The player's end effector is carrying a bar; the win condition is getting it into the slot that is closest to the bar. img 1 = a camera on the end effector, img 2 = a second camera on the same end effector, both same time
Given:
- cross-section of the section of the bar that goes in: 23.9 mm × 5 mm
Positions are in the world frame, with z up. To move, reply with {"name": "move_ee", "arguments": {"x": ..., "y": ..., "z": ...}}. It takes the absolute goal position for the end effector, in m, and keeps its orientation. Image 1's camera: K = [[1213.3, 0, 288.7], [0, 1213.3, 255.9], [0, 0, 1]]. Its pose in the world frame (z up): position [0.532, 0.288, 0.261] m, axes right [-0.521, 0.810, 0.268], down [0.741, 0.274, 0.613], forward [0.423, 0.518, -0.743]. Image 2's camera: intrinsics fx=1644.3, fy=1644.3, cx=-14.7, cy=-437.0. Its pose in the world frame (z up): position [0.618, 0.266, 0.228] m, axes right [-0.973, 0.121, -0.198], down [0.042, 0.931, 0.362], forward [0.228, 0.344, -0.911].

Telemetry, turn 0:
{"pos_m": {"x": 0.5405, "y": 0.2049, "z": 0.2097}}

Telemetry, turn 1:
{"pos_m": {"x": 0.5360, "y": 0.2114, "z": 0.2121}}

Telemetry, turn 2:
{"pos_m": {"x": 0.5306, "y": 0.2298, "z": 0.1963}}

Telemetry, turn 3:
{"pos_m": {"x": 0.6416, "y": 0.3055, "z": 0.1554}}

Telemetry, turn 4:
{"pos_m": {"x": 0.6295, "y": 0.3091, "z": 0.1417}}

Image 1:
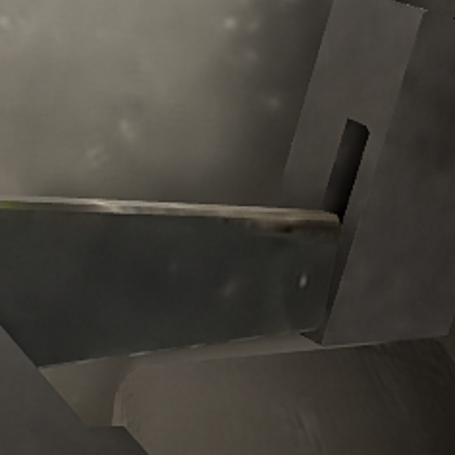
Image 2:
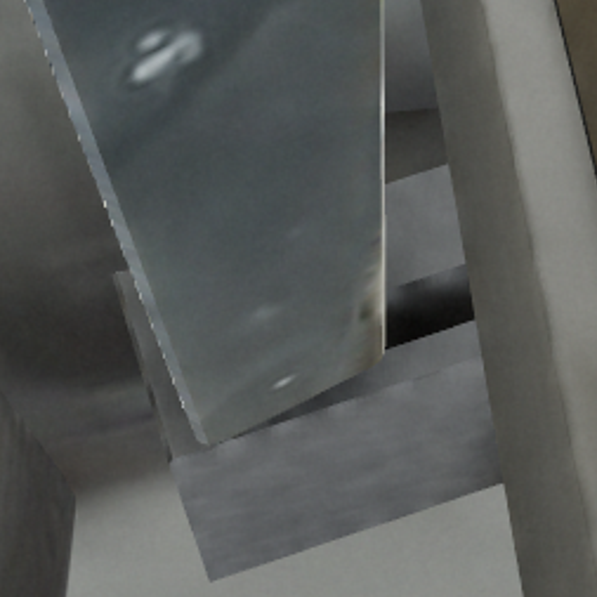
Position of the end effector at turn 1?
{"x": 0.5360, "y": 0.2114, "z": 0.2121}
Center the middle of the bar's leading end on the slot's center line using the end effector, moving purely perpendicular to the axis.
{"name": "move_ee", "arguments": {"x": 0.6156, "y": 0.3052, "z": 0.1329}}
